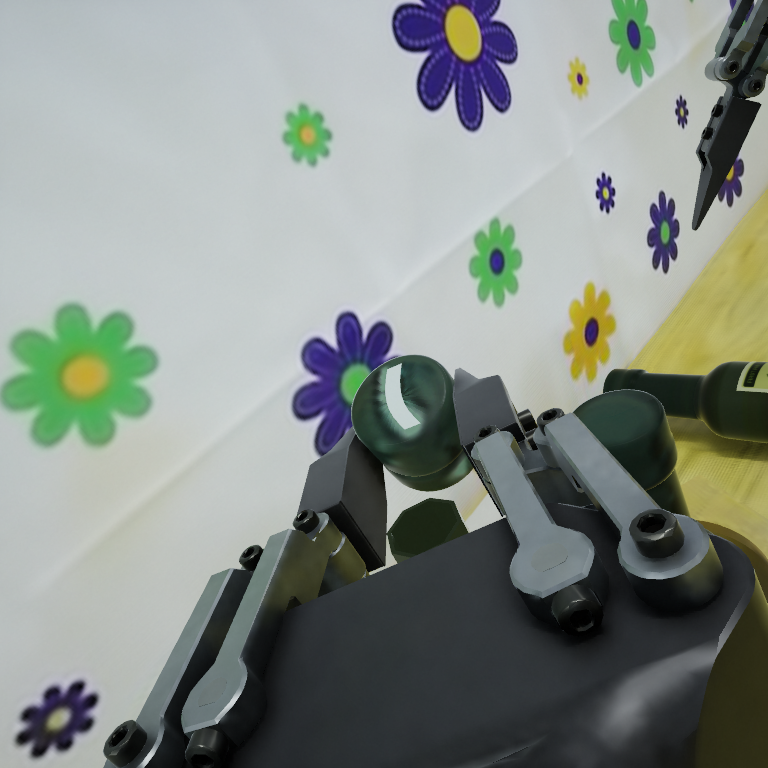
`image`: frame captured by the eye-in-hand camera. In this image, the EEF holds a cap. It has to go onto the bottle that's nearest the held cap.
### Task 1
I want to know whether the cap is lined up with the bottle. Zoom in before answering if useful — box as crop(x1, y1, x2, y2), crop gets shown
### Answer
crop(310, 330, 630, 650)
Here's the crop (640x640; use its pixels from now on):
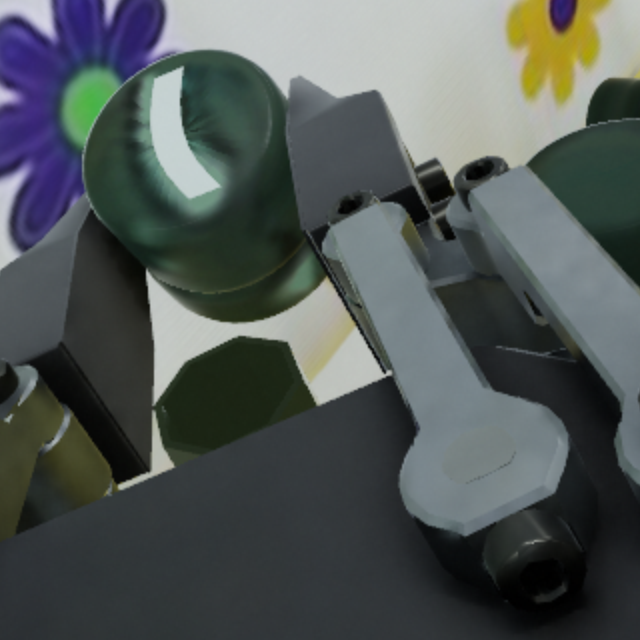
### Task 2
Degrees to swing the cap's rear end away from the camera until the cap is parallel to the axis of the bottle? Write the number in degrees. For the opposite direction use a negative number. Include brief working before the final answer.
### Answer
If it were straight, the cap would be seen about 58° from end-on
It's seen about 36° from end-on
Its rear end leans 58 - 36 = 22° toward the camera, so its leading end points away from the camera
Answer: 22
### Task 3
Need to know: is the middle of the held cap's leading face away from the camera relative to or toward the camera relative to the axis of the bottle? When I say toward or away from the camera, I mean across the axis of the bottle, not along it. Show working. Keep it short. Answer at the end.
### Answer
Leading end at [255, 232], bottle at [226, 392]
Gap along the axis ≈ 23.4 mm
Pushed straight on, it lands at [311, 342]
Its miss has a component of 3.2 px away from the camera
Scale that way ≈ 3.95 px/mm
Offset = 3.2 / 3.95 = 0.8 mm
Answer: away
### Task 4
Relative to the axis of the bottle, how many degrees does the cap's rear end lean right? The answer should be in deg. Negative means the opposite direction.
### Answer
-8
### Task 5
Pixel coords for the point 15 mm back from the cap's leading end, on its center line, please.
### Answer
[215, 184]
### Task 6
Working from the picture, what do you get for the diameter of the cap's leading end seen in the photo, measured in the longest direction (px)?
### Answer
203
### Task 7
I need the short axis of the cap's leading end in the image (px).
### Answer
165
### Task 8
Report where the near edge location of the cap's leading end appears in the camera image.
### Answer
[305, 304]
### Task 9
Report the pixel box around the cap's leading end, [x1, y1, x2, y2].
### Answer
[163, 145, 352, 326]
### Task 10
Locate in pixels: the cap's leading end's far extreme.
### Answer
[210, 167]
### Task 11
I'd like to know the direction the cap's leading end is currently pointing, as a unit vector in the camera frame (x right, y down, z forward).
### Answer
[0.44, 0.53, 0.72]
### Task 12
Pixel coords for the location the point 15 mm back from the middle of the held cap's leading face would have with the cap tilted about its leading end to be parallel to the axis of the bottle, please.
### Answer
[215, 155]
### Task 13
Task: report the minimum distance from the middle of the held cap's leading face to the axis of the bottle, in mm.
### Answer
16.0
